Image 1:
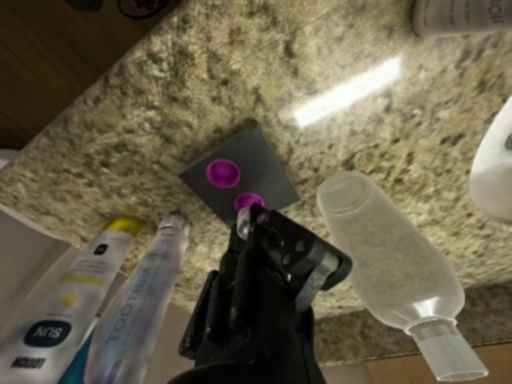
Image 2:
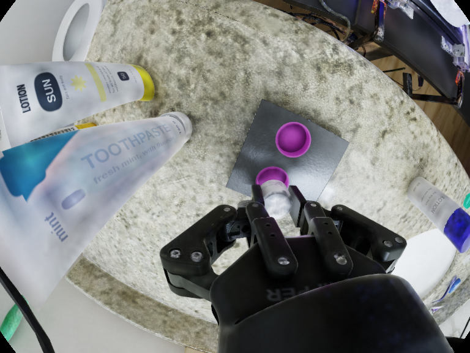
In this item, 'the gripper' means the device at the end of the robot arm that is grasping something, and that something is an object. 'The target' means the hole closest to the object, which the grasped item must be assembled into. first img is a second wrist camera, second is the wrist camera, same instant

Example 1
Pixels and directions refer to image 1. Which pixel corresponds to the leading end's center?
(251, 217)

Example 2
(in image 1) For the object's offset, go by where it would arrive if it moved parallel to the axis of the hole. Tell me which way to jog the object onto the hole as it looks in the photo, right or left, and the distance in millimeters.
Left, 3.5 millimeters

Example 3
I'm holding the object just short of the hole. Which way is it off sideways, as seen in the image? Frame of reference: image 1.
Right.

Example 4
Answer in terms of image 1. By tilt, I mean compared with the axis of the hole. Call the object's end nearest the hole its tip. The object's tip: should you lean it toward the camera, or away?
toward

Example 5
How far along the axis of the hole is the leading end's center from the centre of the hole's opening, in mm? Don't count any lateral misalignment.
16.3 mm

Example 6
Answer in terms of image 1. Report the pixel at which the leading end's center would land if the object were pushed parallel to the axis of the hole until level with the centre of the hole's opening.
(251, 207)

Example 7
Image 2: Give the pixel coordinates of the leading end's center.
(272, 194)

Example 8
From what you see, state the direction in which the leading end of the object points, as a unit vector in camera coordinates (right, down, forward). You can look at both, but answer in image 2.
[0.02, -0.37, 0.93]

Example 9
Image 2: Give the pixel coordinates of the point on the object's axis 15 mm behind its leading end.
(275, 202)

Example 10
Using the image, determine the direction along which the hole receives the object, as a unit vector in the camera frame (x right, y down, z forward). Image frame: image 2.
[0.13, -0.38, 0.92]

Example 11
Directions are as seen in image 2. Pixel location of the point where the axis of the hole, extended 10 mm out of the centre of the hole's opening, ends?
(273, 186)

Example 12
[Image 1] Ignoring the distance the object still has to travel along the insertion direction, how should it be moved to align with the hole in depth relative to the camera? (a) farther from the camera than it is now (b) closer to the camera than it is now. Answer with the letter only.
b

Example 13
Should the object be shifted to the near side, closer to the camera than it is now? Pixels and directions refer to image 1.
Yes

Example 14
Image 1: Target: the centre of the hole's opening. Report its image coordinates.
(248, 205)

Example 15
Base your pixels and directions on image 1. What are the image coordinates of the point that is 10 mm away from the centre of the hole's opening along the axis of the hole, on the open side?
(248, 211)

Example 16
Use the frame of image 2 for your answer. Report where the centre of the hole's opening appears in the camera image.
(272, 182)

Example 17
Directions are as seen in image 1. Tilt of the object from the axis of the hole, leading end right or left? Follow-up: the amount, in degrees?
3° left

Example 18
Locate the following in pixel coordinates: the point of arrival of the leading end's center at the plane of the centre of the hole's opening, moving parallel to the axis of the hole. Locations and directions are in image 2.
(271, 186)
